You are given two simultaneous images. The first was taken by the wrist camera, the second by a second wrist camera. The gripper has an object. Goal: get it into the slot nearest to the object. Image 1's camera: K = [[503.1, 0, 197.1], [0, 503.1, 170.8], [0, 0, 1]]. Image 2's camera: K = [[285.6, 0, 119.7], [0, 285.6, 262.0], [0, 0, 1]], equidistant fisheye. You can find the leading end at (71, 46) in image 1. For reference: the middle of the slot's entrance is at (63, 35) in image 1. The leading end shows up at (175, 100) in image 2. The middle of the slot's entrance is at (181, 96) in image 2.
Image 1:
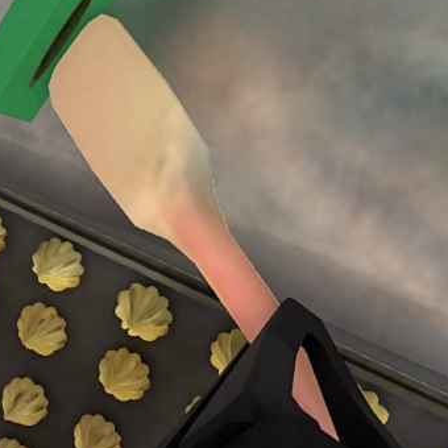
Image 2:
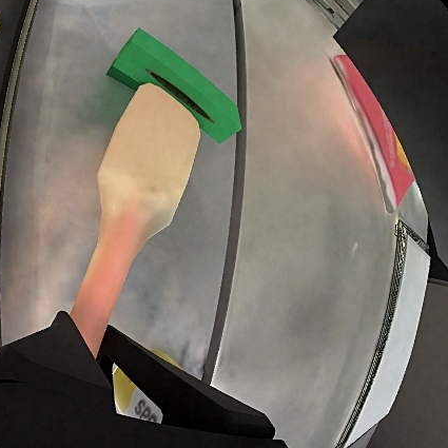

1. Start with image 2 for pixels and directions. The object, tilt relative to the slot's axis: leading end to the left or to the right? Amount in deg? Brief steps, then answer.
Leading end at (175, 100)
50 mm back along its center line: (155, 150)
If it were straight, that would be at (170, 147)
The difference has a component of 15.2 px to the left
At about 1.91 px/mm, that's 15.2 / 1.91 = 8.0 mm
Its rear end leans asin(8.0 / 50) = 9° that way, so its leading end points to the right
Answer: 9° right

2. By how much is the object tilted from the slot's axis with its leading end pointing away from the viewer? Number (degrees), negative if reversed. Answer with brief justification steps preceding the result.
If it were straight, the object would be seen about 30° from end-on
It's seen about 36° from end-on
Its rear end leans 36 - 30 = 6° away from the viewer, so its leading end points toward the viewer
Answer: -6

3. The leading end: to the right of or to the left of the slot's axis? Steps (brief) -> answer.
Leading end at (175, 100), slot at (181, 96)
Gap along the axis ≈ 3.9 mm
Pushed straight in, it lands at (176, 97)
Its miss has a component of 5.5 px to the left
Scale that way ≈ 1.55 px/mm
Offset = 5.5 / 1.55 = 3.5 mm
Answer: Left
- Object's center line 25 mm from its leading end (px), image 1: (97, 84)
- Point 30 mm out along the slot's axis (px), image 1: (88, 73)
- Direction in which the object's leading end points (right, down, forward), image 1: [-0.54, -0.74, 0.40]
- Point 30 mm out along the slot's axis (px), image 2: (180, 120)
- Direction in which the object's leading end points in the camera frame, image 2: [0.33, -0.88, 0.34]
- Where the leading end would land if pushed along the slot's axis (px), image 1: (68, 41)
